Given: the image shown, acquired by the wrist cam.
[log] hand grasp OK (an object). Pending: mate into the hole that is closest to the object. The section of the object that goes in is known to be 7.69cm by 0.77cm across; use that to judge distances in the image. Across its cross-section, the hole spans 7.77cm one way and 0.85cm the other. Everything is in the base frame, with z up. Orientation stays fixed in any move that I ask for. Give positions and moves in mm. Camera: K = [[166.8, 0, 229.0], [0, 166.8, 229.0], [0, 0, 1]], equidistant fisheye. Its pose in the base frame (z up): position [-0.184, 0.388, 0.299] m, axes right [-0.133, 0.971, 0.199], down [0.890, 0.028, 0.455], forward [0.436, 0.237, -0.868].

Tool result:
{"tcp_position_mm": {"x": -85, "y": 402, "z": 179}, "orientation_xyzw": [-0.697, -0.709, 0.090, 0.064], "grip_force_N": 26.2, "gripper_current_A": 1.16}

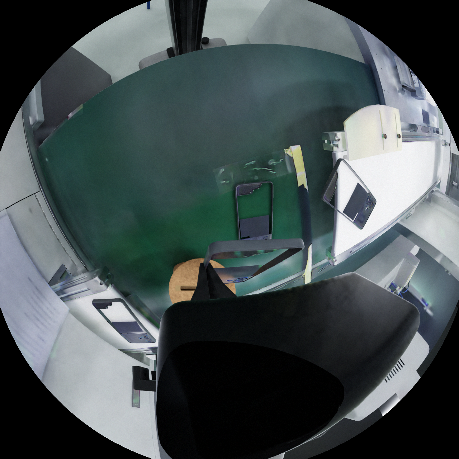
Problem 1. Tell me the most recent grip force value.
26.2 N
